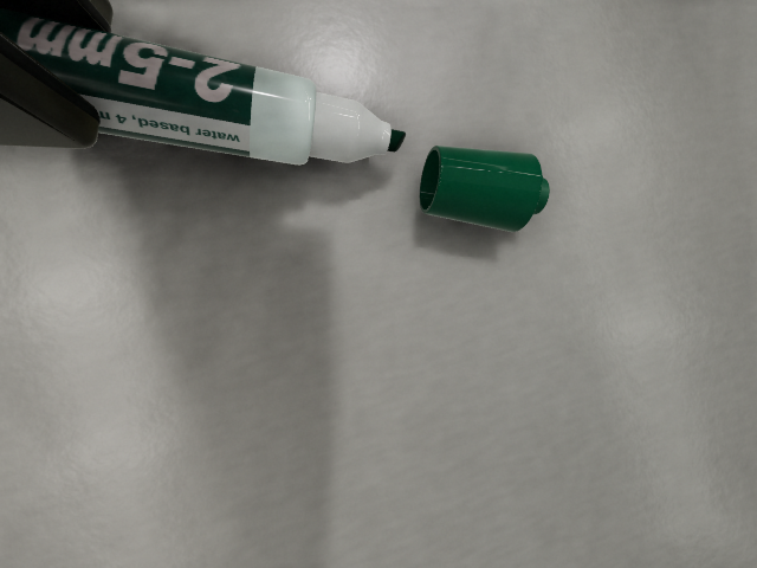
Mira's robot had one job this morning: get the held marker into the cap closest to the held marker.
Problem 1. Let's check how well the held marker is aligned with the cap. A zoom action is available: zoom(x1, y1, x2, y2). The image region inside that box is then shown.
zoom(270, 10, 530, 270)
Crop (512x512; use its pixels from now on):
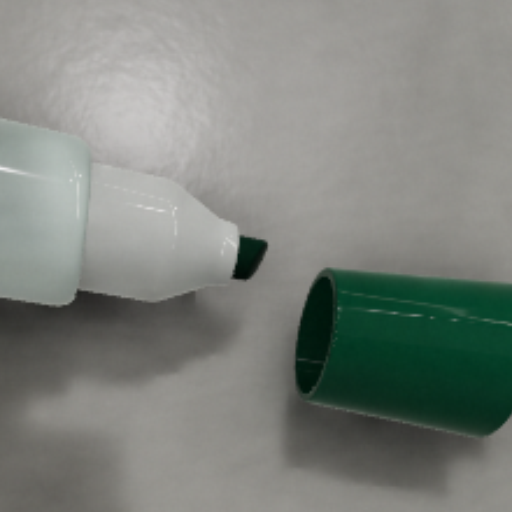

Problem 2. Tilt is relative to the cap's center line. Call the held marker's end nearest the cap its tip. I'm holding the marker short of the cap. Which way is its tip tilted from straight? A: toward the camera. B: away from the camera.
B

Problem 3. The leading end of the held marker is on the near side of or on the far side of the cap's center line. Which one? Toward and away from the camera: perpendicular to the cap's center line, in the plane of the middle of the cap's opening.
far side

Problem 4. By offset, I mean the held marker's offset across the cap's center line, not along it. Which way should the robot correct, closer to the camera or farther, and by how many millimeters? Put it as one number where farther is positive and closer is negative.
-3.3 mm
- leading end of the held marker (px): x=267, y=257
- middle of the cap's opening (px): x=313, y=335
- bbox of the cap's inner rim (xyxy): [296, 276, 333, 393]
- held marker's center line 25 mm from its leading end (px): x=50, y=215
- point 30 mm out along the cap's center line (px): x=54, y=297
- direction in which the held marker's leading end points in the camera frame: [0.96, 0.09, 0.27]
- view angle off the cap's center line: 74°
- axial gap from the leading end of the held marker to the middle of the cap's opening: 0.0063 m
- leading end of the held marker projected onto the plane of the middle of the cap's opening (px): x=318, y=266
